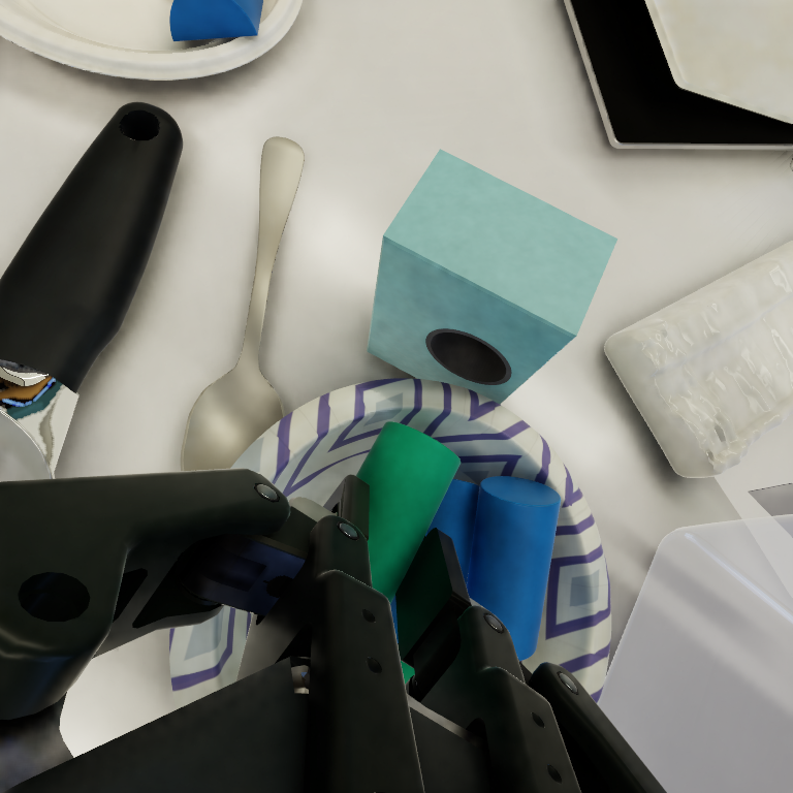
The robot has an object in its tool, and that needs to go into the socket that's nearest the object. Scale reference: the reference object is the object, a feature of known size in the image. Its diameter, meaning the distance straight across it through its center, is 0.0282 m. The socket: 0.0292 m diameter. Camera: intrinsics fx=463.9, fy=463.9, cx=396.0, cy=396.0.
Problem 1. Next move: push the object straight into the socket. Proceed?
No. Tilt the object's tail end 5° to the near side, pivoting on its leading end. Then guide it straight in.

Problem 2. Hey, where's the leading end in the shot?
[422, 442]

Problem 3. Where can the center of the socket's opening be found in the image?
[467, 358]

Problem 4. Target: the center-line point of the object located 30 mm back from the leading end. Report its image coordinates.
[379, 524]

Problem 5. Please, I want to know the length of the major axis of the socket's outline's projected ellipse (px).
82 px

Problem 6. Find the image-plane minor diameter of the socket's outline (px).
38 px

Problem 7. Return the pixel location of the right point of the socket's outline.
[504, 376]

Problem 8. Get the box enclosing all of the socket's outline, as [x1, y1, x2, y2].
[430, 332, 506, 382]

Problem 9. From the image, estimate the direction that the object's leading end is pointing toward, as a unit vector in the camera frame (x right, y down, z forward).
[0.47, -0.85, 0.25]

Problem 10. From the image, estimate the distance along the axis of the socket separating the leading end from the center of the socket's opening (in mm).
35 mm

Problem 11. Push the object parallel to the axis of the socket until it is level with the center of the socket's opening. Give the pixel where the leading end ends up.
[466, 358]

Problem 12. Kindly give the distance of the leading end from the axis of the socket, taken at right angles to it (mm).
0 mm
